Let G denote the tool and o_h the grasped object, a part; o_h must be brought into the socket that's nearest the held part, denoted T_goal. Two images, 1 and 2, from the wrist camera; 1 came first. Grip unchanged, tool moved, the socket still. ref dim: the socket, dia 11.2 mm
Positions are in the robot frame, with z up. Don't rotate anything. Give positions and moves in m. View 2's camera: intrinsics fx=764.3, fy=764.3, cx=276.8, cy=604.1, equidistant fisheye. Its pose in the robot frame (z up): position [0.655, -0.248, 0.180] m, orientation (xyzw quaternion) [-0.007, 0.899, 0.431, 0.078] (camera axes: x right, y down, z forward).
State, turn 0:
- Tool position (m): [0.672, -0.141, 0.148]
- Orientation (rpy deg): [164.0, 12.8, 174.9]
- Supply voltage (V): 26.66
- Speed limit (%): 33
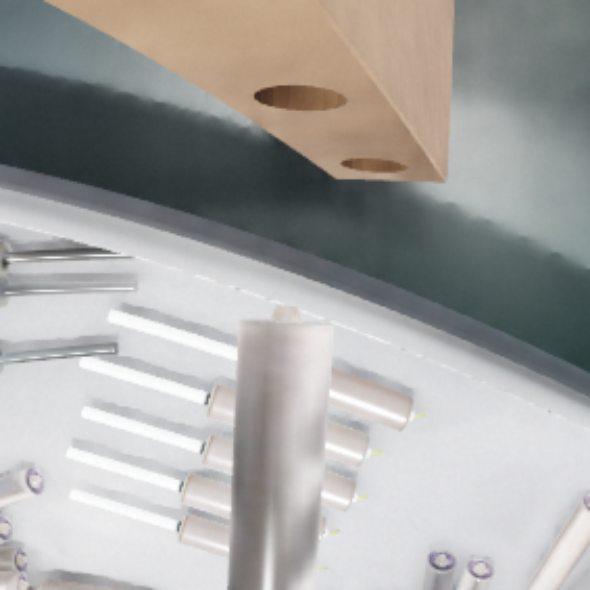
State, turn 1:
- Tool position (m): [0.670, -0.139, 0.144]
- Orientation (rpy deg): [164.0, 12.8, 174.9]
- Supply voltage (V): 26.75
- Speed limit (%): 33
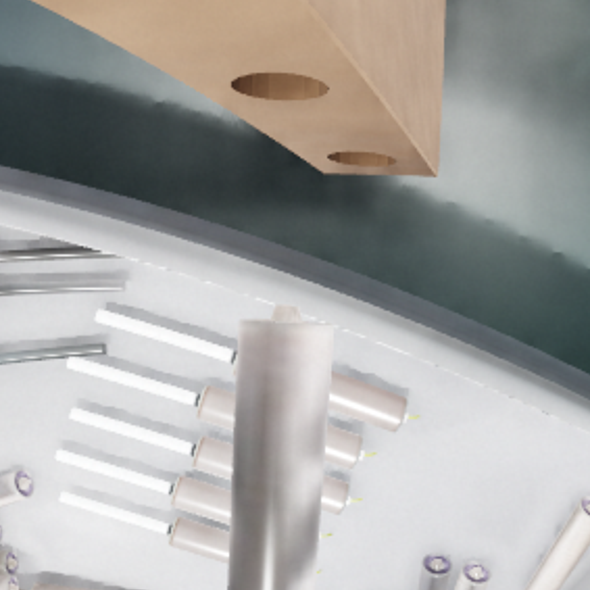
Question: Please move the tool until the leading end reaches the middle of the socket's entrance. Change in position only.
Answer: [0.002, -0.021, -0.017]
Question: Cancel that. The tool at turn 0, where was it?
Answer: [0.672, -0.141, 0.148]
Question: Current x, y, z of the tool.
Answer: [0.670, -0.139, 0.144]
